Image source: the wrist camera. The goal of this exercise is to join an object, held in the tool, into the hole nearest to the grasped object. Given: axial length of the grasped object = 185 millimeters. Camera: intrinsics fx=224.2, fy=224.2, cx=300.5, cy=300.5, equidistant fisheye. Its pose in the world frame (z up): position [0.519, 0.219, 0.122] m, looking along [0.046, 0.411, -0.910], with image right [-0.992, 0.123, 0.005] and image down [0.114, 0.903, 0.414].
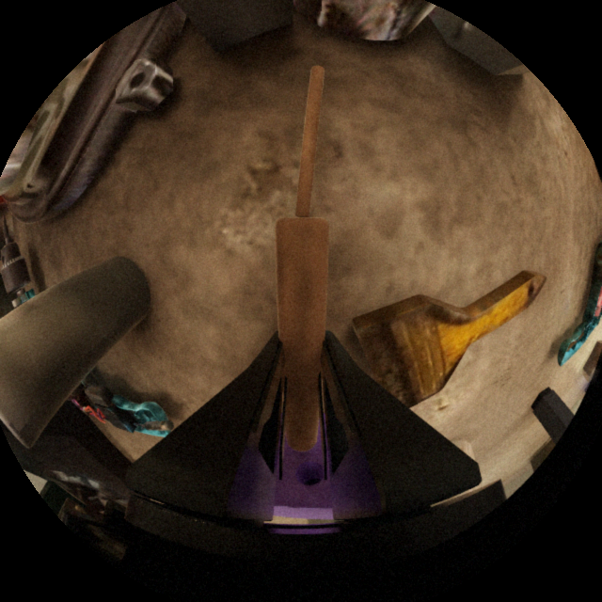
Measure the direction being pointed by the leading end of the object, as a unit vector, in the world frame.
[0.13, 0.99, 0.05]

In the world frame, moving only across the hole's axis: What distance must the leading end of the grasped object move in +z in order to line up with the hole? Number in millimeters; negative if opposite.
10.5

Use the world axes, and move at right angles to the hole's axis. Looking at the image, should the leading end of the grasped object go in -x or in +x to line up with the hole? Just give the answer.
-x

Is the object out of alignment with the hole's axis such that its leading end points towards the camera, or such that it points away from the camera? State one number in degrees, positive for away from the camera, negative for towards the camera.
-1.1

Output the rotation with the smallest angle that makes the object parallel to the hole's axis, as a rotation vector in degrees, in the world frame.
[-3, 0, 8]

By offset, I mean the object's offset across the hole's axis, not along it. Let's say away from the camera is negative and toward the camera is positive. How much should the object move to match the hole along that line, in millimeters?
+10.6 mm

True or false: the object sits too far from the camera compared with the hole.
True

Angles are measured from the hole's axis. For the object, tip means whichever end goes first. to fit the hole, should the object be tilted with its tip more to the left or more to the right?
right
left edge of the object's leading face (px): (286, 442)
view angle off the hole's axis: 22.1°
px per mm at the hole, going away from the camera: 1.2
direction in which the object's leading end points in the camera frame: [-0.01, 0.93, 0.37]
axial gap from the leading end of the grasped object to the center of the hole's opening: 31.1 mm
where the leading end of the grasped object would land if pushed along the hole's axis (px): (306, 460)
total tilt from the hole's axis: 8.1°
